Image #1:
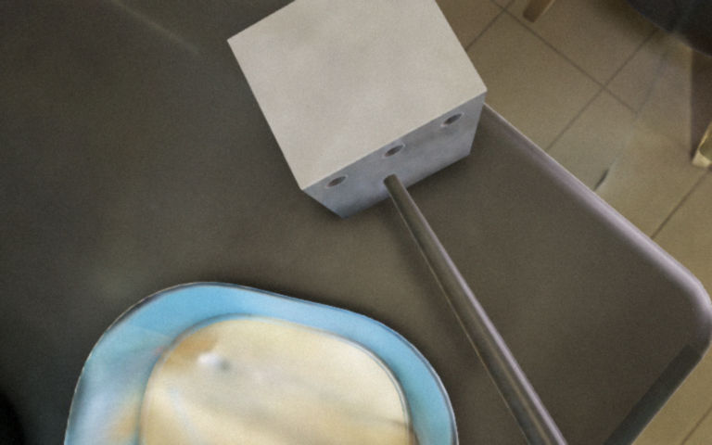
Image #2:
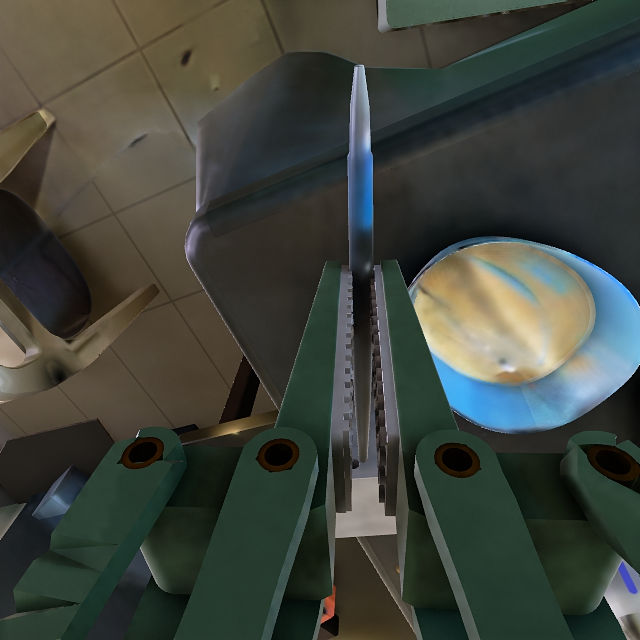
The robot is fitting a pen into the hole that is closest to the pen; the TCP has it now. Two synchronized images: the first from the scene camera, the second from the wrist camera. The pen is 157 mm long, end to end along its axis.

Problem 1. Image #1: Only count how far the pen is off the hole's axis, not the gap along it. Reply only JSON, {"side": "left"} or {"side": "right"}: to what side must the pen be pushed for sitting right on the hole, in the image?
{"side": "right"}

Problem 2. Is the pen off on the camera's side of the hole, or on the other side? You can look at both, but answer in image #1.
the camera's side

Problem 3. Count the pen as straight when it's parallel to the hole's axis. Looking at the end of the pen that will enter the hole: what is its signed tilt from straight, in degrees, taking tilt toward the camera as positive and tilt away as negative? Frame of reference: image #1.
-10°

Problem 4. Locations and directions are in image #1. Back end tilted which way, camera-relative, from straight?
Toward the camera.

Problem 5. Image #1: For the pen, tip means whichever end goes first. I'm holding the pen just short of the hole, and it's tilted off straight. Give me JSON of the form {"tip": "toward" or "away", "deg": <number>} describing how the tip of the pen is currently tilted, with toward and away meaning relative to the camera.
{"tip": "away", "deg": 10}

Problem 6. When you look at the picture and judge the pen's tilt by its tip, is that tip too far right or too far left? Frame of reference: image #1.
The tip is too far left.

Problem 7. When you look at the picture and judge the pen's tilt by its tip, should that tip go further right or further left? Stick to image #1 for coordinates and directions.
The tip should go further right.
